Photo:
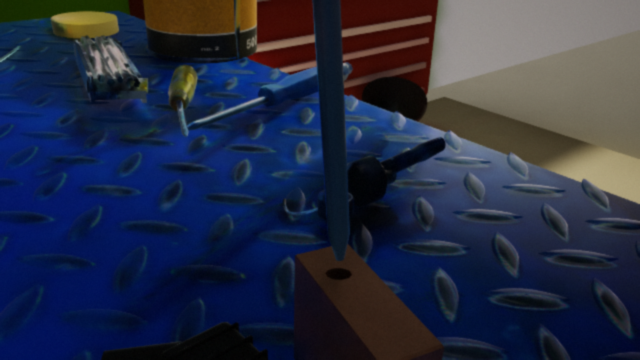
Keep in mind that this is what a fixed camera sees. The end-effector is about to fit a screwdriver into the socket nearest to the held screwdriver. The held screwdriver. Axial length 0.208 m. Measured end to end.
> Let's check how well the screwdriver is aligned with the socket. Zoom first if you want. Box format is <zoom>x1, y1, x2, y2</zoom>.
<zoom>280, 190, 390, 300</zoom>
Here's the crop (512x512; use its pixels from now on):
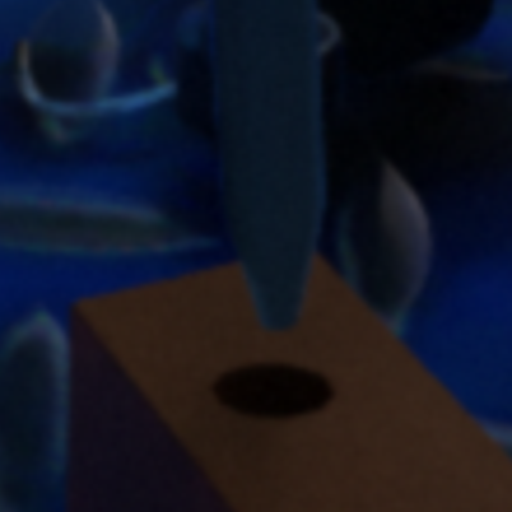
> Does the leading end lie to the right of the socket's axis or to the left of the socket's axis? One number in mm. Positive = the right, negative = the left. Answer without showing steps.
0
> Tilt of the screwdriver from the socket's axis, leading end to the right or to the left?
Right
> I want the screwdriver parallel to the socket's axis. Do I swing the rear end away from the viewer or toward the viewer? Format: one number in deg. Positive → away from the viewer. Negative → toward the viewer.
4
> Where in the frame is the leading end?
(280, 322)
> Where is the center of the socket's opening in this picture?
(272, 390)
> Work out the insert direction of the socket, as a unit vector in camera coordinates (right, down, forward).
[-0.03, 0.89, 0.45]
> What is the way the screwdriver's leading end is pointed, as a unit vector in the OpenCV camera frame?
[0.08, 0.86, 0.51]
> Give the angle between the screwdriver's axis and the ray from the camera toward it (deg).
52
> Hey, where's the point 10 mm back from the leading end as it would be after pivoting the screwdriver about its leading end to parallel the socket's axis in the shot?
(287, 179)
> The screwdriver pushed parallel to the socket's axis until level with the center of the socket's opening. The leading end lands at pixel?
(276, 390)
